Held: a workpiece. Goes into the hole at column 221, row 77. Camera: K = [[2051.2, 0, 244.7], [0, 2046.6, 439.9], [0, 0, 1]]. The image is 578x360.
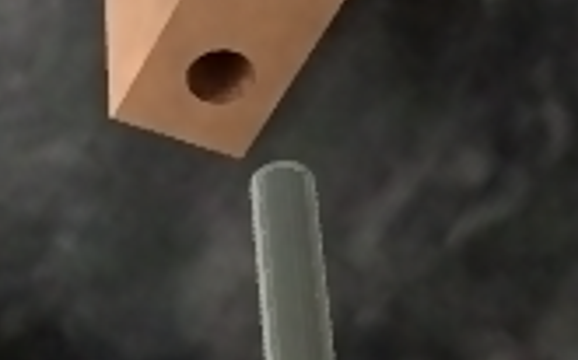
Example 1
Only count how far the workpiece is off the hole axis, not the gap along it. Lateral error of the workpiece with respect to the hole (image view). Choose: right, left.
Right
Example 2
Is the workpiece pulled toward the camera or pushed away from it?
pushed
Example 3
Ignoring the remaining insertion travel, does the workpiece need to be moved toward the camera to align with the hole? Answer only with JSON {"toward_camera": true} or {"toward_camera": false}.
{"toward_camera": true}
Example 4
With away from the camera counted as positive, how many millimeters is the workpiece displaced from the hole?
7.7 mm
